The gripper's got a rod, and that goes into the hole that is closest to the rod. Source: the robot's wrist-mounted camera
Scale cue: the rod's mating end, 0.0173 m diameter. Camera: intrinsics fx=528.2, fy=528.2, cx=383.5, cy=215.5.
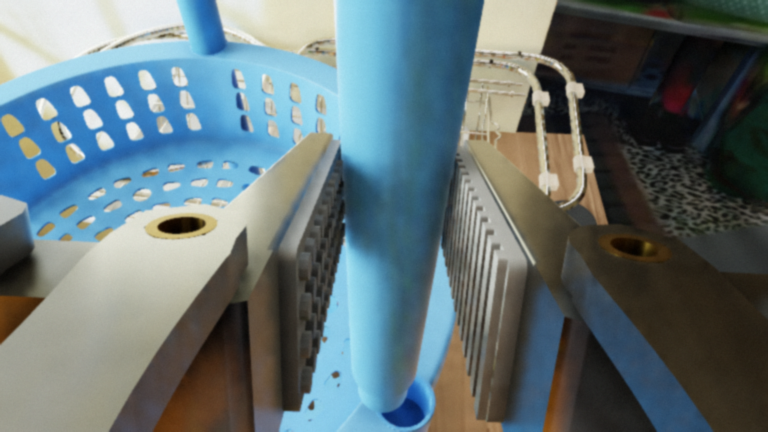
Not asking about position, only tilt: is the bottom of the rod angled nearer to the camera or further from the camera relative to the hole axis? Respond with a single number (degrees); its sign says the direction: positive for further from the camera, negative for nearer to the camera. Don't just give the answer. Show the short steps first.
If it were straight, the rod would be seen about 19° from end-on
It's seen about 22° from end-on
Its rear end leans 22 - 19 = 3° further from the camera, so its bottom points nearer to the camera
Answer: -3
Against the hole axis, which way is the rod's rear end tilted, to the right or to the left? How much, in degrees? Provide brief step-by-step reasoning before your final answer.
Bottom at (382, 388)
50 mm back along its center line: (387, 317)
If it were straight, that would be at (385, 325)
The difference has a component of 1.6 px to the right
At about 3.6 px/mm, that's 1.6 / 3.6 = 0.4 mm
Its rear end leans asin(0.4 / 50) = 0° that way
Answer: 0 degrees
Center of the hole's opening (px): (404, 399)
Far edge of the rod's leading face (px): (385, 365)
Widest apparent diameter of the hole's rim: 54 px
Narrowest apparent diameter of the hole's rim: 52 px
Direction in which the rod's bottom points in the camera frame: [-0.03, 0.65, 0.76]
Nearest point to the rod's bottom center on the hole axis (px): (405, 390)
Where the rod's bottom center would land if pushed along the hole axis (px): (382, 397)
